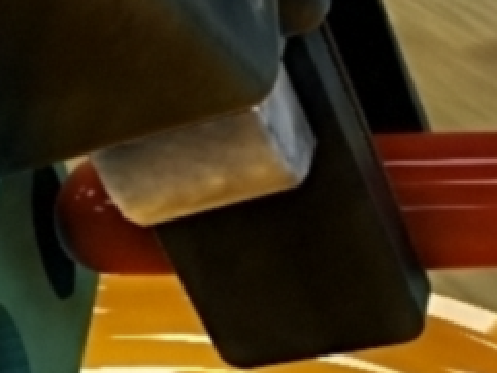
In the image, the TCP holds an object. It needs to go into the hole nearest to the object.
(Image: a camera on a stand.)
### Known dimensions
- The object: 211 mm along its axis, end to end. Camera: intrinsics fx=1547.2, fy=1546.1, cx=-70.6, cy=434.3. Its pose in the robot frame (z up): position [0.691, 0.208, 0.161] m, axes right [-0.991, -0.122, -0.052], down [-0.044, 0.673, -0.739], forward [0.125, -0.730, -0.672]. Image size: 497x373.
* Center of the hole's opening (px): (54, 229)
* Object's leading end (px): (59, 211)
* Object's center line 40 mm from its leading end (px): (431, 199)
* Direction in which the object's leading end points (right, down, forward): [-0.92, -0.02, 0.38]
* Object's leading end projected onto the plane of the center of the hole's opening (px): (55, 212)
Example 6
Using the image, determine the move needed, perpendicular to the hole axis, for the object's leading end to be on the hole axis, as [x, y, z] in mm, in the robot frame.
[-0.1, 3.0, -0.2]
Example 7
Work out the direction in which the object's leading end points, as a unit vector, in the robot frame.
[0.96, -0.18, -0.19]
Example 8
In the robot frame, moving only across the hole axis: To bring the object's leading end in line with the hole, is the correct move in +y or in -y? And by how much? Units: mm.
+y, 3.0 mm
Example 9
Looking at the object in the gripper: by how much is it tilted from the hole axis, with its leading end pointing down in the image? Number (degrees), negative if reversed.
-11.1
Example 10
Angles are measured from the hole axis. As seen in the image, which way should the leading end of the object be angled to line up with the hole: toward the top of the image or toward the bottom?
bottom
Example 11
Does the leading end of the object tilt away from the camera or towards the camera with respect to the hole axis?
Away
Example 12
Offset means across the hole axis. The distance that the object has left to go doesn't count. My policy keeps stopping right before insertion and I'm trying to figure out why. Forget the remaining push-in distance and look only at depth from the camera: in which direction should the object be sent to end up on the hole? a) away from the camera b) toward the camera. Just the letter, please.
b
